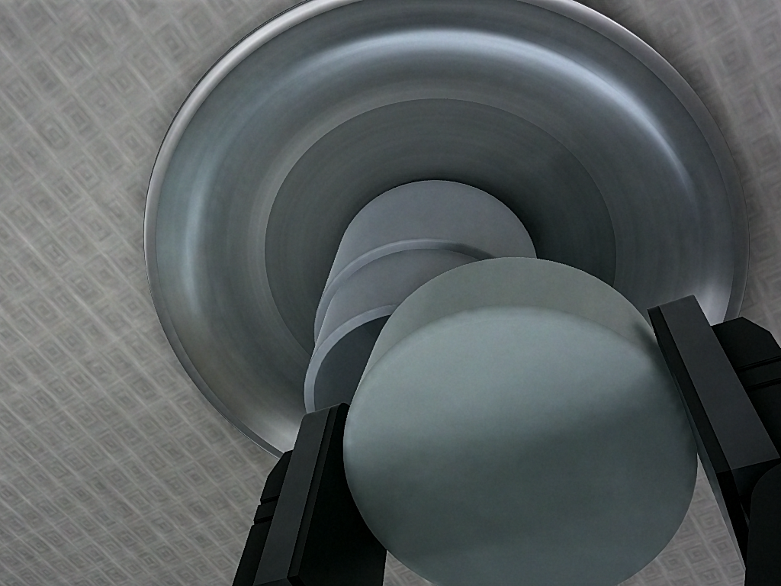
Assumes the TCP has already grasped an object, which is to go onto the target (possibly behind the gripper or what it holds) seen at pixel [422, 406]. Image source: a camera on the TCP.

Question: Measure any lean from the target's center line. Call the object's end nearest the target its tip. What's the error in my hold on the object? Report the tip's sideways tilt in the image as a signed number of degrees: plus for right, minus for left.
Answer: 3°
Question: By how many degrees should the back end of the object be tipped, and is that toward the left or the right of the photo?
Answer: 3°, toward the right.
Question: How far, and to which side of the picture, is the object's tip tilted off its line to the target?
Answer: 3° to the right
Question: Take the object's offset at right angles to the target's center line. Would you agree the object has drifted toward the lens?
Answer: Yes
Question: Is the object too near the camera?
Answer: Yes
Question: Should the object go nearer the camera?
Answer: No
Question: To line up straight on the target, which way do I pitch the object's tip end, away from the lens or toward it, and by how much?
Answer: Toward the lens, 9°
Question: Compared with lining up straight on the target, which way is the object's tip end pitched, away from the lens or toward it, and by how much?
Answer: Away from the lens, 9°
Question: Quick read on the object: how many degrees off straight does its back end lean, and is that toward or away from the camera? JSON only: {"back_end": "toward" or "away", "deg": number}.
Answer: {"back_end": "toward", "deg": 9}
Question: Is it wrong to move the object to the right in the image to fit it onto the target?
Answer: Yes
